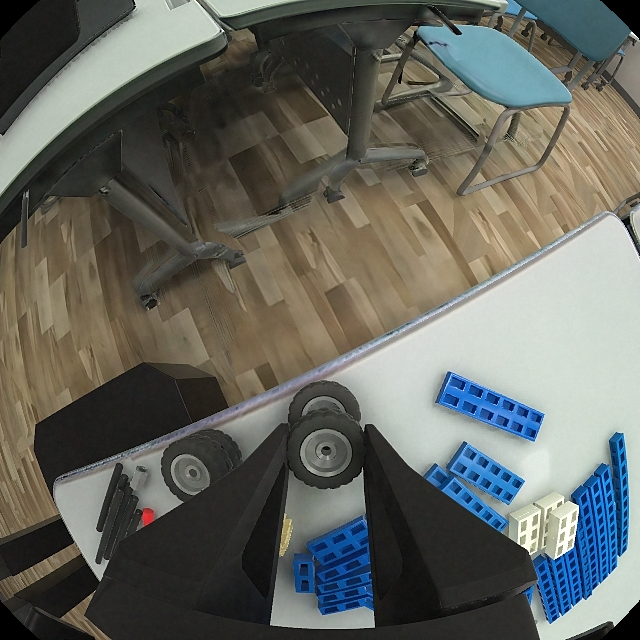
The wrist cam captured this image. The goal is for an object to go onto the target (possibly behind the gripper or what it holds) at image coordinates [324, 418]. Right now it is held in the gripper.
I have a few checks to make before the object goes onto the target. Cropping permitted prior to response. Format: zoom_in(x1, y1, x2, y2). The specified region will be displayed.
zoom_in(250, 320, 460, 530)
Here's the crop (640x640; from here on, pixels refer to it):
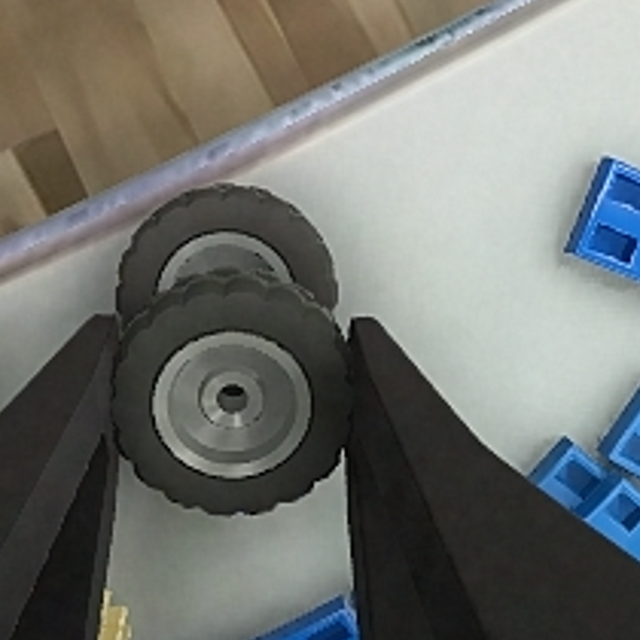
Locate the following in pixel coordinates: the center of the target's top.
(225, 300)
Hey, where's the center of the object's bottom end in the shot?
(234, 375)
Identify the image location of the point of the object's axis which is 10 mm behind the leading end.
(232, 397)
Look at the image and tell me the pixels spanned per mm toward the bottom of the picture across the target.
7.3
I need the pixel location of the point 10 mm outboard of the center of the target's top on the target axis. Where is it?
(222, 315)
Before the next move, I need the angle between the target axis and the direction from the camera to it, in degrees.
10°
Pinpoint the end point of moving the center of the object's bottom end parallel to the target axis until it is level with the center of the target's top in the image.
(234, 370)
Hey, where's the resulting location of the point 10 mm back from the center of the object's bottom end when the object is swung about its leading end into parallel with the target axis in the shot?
(231, 396)
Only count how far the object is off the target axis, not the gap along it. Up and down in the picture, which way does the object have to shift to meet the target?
Up
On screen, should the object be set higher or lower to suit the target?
higher
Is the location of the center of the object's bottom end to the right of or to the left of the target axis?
right
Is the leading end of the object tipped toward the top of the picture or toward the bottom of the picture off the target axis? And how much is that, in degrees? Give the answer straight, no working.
up, 1°
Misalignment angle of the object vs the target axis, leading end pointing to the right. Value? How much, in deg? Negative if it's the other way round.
0
